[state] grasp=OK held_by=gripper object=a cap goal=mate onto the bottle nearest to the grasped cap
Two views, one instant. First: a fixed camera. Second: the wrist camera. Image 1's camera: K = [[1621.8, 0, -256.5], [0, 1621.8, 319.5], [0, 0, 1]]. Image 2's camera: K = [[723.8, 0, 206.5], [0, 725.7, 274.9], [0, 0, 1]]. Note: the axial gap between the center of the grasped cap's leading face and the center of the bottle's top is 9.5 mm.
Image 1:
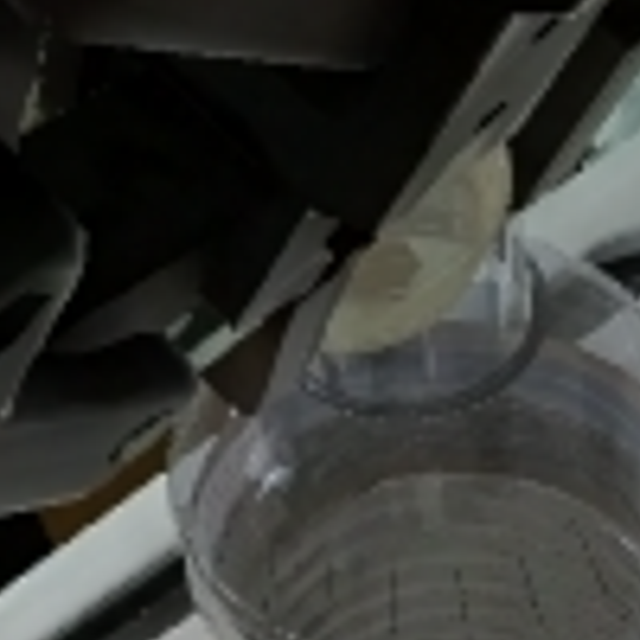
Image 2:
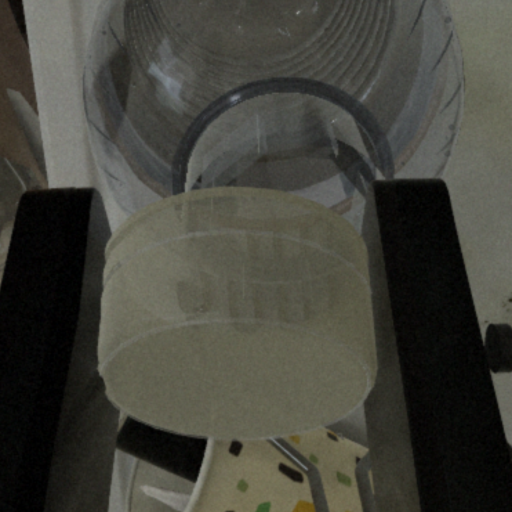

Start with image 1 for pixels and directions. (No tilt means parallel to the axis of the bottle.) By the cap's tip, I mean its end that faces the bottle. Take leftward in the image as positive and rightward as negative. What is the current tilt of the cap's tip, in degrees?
12°
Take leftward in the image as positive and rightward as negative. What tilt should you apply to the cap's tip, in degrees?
-12°
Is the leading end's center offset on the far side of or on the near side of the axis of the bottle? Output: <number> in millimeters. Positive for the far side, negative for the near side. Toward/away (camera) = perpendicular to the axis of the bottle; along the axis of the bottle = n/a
-3.5
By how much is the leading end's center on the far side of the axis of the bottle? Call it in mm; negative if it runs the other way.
-3.5
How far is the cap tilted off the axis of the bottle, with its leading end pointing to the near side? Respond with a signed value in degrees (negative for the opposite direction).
-20
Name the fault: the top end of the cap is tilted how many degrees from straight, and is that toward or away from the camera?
20 degrees toward the camera
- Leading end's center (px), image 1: (338, 220)
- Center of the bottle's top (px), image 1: (395, 245)
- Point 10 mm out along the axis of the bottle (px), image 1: (385, 182)
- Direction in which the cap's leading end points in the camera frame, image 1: [0.19, 0.32, 0.93]
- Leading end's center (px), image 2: (235, 274)
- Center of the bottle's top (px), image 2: (287, 229)
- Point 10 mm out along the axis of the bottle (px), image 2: (293, 275)
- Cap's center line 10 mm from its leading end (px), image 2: (234, 359)
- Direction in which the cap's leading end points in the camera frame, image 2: [0.03, -0.82, 0.57]
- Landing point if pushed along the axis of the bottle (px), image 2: (235, 230)
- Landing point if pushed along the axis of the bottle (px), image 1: (348, 278)
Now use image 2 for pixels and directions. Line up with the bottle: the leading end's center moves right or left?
Right
